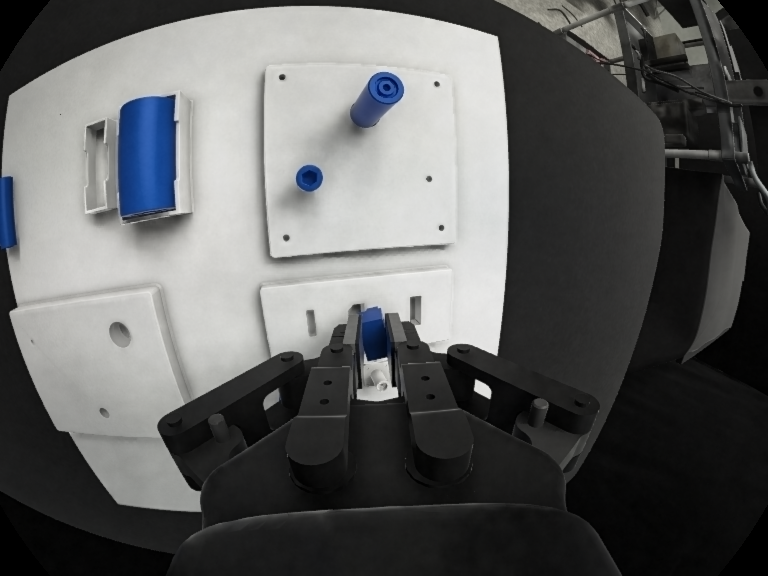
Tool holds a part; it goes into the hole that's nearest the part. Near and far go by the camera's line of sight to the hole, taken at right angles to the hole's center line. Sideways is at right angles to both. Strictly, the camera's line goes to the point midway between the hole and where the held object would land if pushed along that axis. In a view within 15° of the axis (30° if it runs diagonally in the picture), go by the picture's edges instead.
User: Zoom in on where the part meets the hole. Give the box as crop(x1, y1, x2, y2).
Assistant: crop(340, 270, 440, 370)
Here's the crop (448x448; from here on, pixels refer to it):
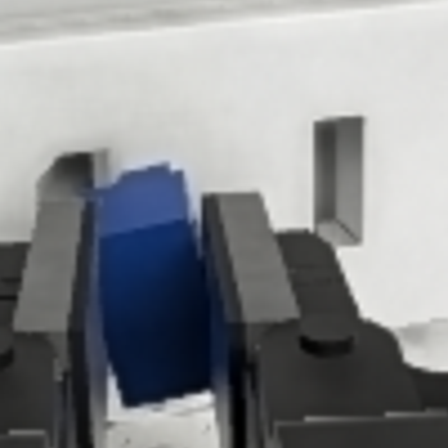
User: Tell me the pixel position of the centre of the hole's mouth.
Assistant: (74, 220)
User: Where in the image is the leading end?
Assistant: (151, 229)
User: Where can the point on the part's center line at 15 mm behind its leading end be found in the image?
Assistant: (153, 277)
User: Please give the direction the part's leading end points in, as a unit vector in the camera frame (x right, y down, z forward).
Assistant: [-0.05, -0.27, 0.96]
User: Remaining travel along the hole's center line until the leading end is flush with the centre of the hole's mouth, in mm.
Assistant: 11 mm
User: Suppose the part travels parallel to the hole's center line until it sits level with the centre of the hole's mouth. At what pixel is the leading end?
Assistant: (131, 200)
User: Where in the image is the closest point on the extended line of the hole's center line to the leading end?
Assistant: (91, 251)
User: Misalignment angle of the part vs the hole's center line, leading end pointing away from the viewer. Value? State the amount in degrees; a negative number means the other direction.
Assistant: 6.6
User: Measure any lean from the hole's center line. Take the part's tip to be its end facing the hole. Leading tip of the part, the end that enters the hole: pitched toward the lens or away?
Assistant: Away
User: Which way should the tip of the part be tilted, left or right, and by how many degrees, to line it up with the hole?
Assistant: Left, 11.8 degrees
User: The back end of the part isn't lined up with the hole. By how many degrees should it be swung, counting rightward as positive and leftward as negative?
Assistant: +11.8°
